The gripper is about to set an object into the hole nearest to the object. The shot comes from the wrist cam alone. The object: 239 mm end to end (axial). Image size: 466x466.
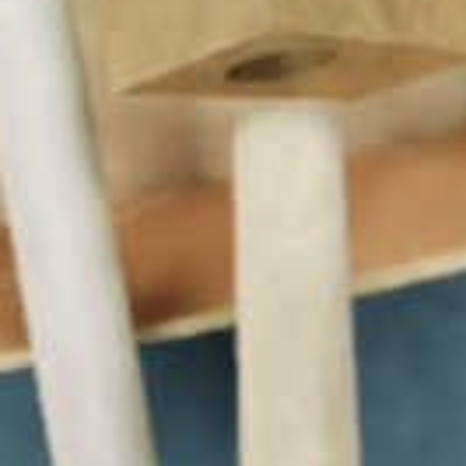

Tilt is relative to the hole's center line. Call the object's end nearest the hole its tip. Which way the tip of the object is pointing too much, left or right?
It points too much to the right.
